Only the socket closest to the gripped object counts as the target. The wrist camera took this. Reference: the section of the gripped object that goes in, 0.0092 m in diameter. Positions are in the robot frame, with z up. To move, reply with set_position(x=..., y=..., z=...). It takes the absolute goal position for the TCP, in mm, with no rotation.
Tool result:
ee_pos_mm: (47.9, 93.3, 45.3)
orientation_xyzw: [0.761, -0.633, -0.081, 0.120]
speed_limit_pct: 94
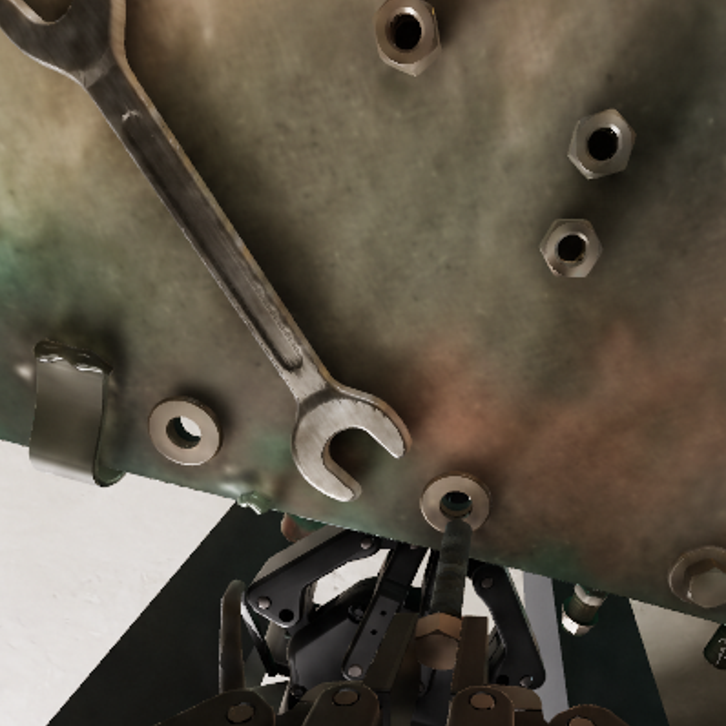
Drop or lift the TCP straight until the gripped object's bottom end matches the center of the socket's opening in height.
set_position(x=47.9, y=93.3, z=42.4)
